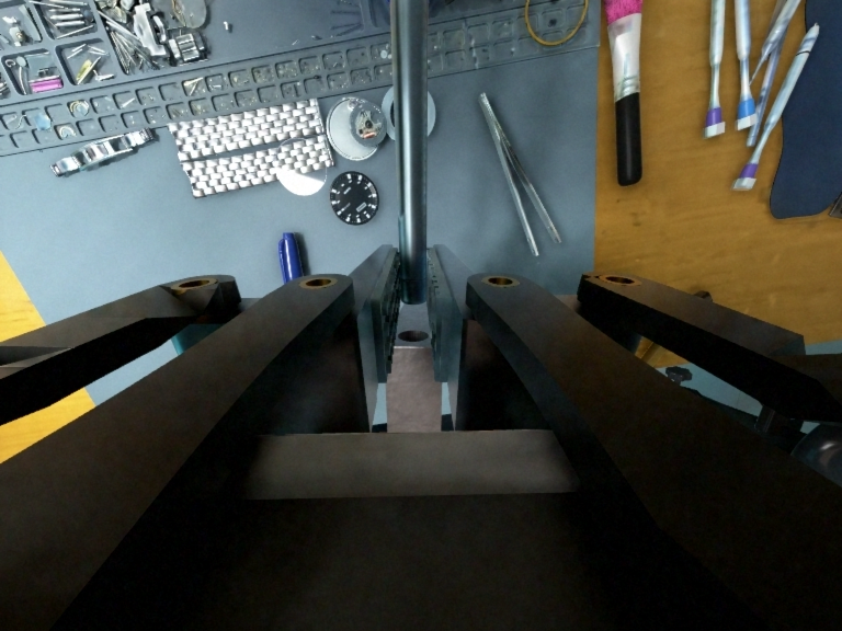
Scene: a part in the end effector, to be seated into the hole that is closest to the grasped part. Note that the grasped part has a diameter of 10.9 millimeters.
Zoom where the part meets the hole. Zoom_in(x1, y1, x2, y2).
zoom_in(330, 190, 510, 370)
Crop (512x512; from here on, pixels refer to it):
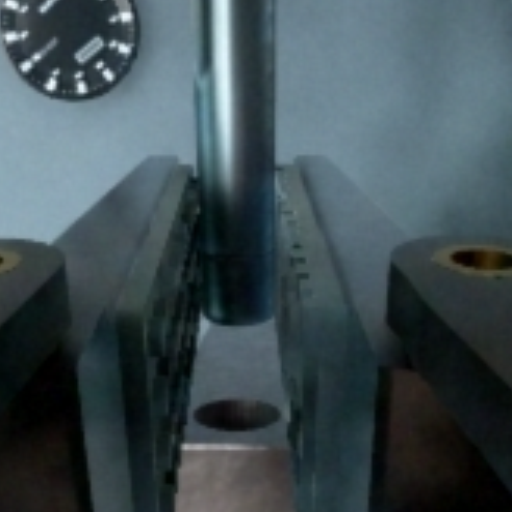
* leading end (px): (238, 314)
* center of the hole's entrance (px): (236, 414)
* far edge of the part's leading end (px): (238, 301)
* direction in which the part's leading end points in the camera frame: [0.00, 0.91, 0.41]
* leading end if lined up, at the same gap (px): (235, 314)
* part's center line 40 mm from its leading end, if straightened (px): (235, 27)
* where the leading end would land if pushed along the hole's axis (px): (239, 414)
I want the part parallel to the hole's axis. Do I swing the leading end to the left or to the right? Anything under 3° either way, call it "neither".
neither
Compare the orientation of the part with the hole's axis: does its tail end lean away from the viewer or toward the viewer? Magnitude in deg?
toward, 7°
